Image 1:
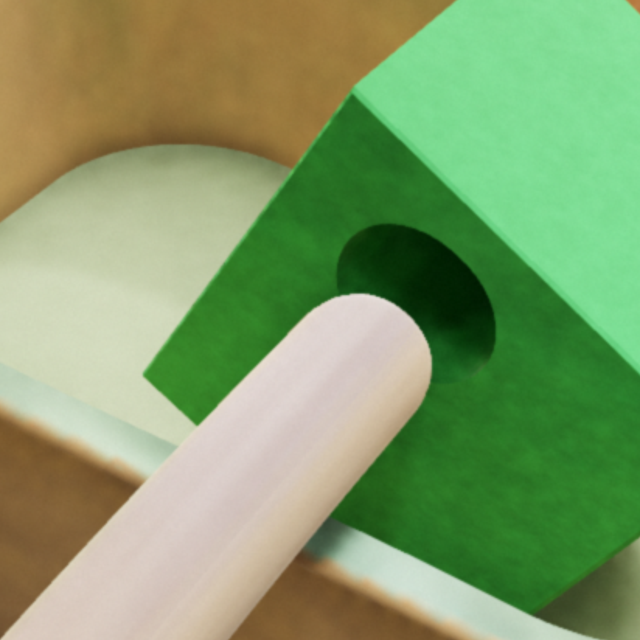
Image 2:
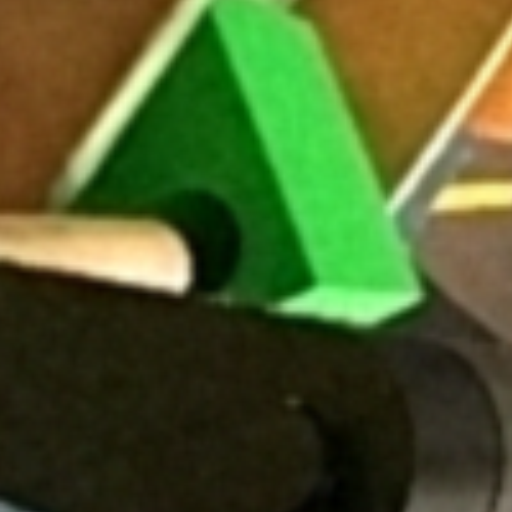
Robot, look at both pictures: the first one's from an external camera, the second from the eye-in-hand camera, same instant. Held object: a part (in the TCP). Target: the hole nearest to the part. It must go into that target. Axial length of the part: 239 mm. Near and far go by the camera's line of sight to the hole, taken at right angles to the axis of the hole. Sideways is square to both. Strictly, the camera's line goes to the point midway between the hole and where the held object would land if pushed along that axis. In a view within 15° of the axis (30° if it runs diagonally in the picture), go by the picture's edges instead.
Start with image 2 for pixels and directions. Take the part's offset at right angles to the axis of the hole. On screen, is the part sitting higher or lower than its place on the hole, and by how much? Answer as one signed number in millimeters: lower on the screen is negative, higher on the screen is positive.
-3.8 mm
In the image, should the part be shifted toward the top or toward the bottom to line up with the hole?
Toward the top
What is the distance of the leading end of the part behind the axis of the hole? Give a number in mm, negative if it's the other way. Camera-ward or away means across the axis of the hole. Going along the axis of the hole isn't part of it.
-2.3
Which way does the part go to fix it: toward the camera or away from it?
Away from the camera, 2.3 mm.
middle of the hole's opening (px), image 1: [415, 306]
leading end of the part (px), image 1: [381, 340]
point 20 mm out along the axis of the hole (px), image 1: [322, 402]
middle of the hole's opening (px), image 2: [186, 247]
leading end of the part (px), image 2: [159, 266]
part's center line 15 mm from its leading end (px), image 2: [108, 268]
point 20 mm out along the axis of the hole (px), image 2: [124, 238]
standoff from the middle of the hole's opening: 11.6 mm
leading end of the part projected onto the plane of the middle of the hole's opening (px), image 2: [194, 271]
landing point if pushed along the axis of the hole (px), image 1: [434, 285]
